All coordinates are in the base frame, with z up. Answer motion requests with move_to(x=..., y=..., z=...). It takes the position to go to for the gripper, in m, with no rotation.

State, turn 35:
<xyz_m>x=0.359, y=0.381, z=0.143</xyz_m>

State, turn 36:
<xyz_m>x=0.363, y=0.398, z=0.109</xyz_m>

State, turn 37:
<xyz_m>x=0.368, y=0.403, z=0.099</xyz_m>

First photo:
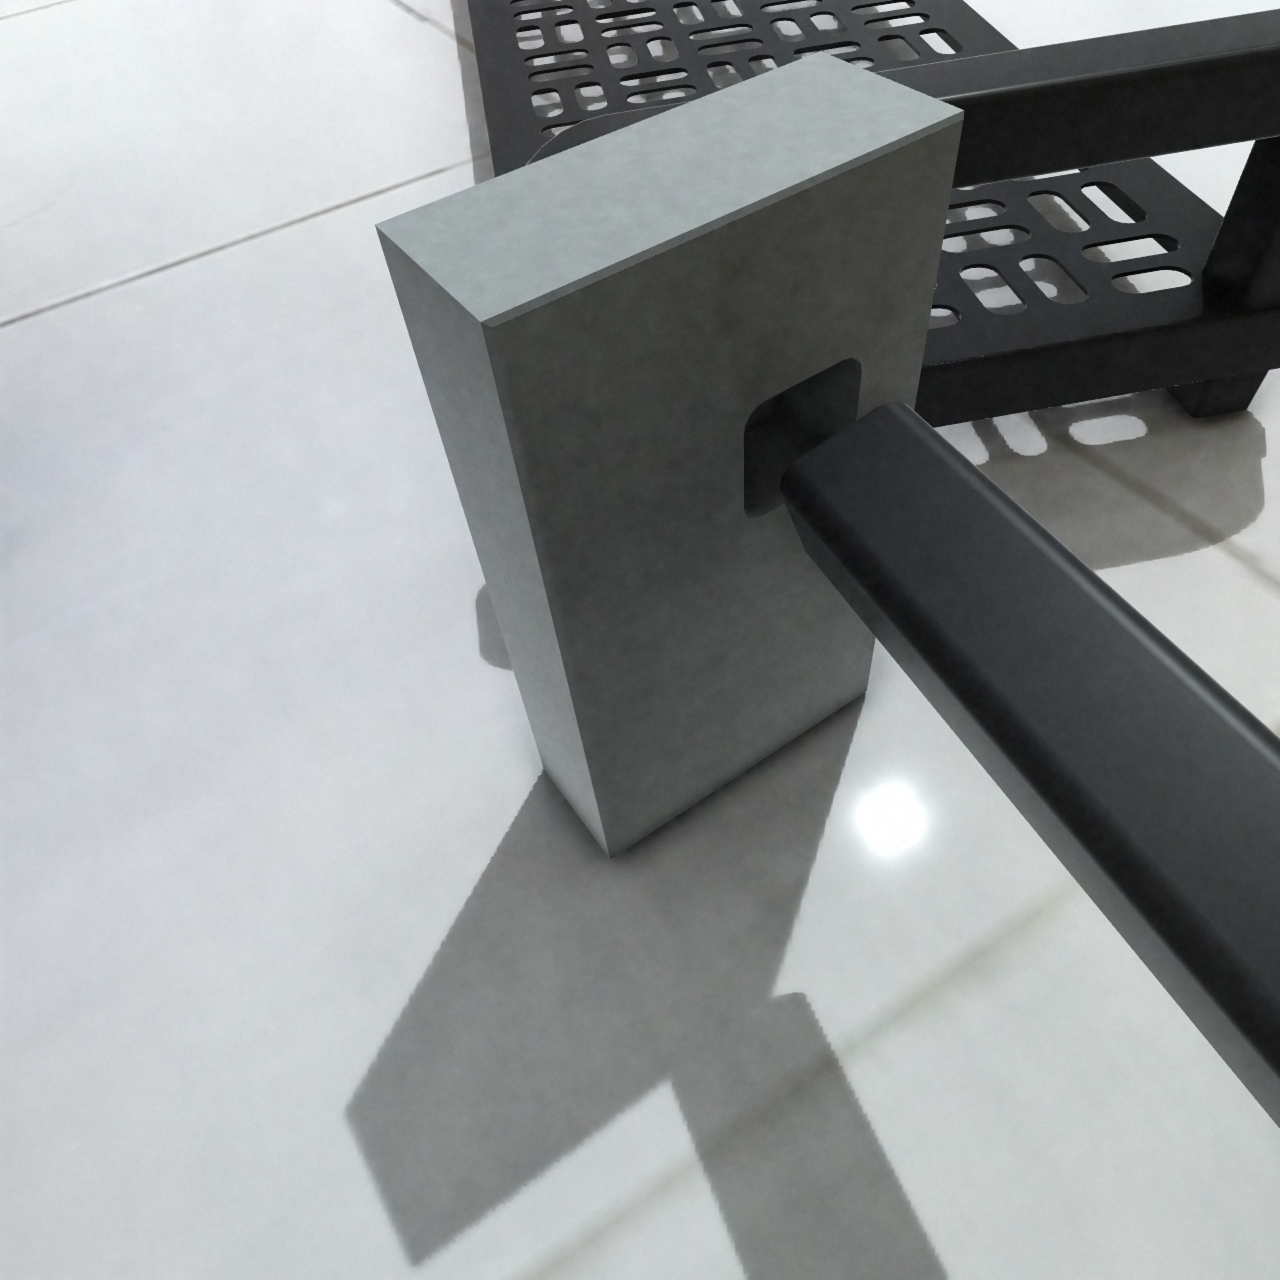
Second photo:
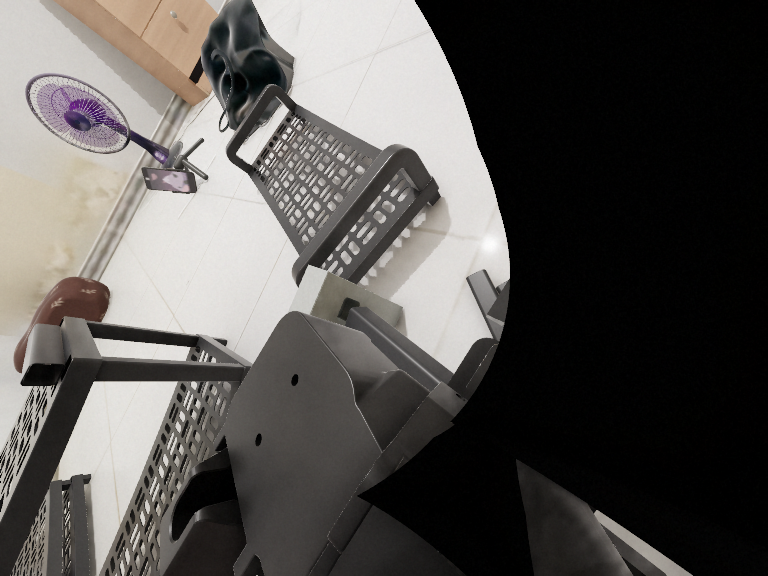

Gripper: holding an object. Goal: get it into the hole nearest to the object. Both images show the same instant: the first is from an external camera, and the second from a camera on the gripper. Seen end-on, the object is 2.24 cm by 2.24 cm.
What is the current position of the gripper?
x=0.368, y=0.403, z=0.099
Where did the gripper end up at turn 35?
x=0.359, y=0.381, z=0.143
